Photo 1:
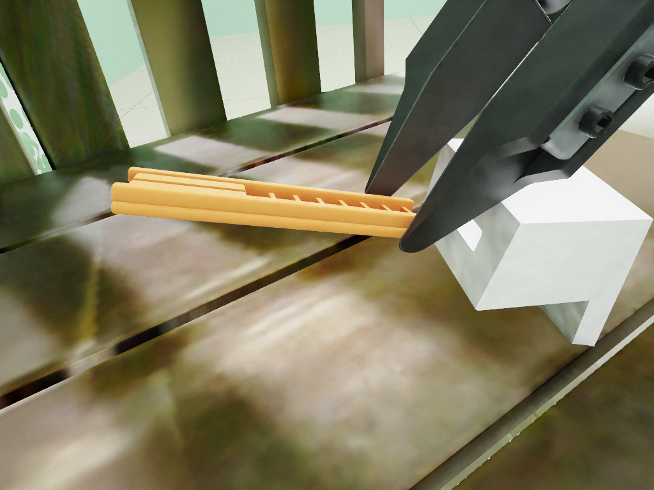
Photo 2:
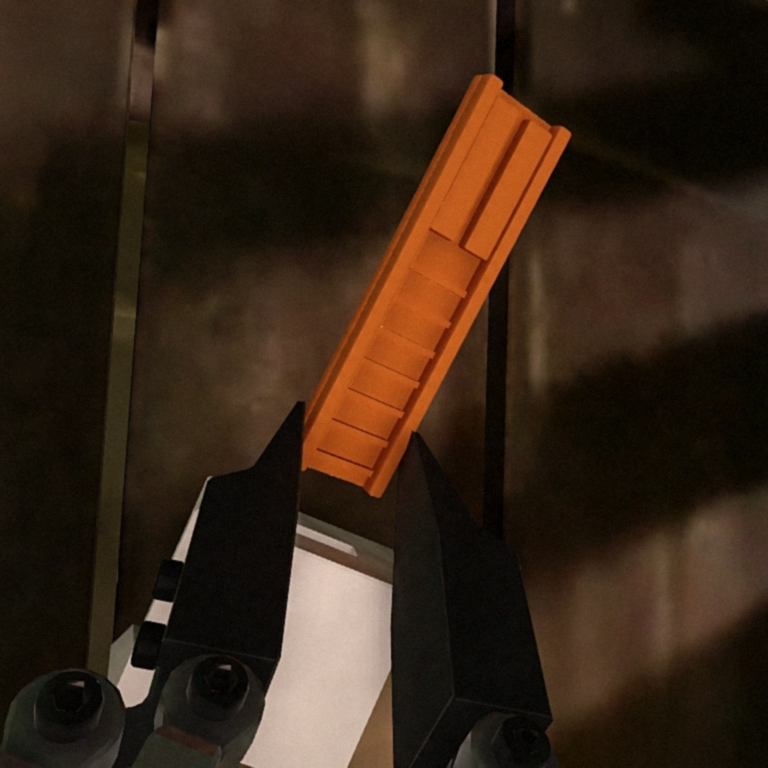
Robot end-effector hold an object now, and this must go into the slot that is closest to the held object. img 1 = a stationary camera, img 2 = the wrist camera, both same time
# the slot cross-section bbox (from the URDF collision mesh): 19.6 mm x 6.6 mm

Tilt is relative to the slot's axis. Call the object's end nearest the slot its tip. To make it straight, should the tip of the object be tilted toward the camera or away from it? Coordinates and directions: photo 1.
The tip should be tilted 2.2° toward the camera.
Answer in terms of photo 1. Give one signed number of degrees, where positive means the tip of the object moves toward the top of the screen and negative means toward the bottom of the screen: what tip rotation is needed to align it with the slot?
6.7
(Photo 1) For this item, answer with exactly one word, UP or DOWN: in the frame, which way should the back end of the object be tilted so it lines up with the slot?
DOWN
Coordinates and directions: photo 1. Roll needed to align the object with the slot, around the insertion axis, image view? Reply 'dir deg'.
cw 19.2
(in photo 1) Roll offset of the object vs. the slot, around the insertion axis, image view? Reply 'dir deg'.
ccw 19.2
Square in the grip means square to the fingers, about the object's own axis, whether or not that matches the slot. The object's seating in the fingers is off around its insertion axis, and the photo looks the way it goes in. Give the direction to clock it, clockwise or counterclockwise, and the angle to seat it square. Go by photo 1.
clockwise, 17.5°
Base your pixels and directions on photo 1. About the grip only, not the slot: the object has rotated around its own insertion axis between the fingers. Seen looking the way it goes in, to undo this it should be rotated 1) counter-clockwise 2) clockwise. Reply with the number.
2
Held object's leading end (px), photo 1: [423, 218]
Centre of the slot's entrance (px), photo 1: [460, 218]
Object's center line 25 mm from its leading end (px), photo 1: [332, 209]
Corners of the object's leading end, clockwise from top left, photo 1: [411, 198], [444, 218], [438, 242], [406, 218]
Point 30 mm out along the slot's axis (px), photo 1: [353, 222]
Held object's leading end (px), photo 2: [331, 477]
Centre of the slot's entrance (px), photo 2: [305, 531]
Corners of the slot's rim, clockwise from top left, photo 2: [254, 506], [353, 546], [357, 557], [253, 515]
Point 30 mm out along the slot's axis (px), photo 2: [374, 377]
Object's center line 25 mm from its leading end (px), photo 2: [396, 352]
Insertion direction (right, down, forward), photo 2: [-0.41, 0.91, 0.00]
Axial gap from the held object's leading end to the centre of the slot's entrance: 11 mm
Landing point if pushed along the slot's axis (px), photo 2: [307, 532]
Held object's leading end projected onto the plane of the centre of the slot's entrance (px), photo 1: [460, 217]
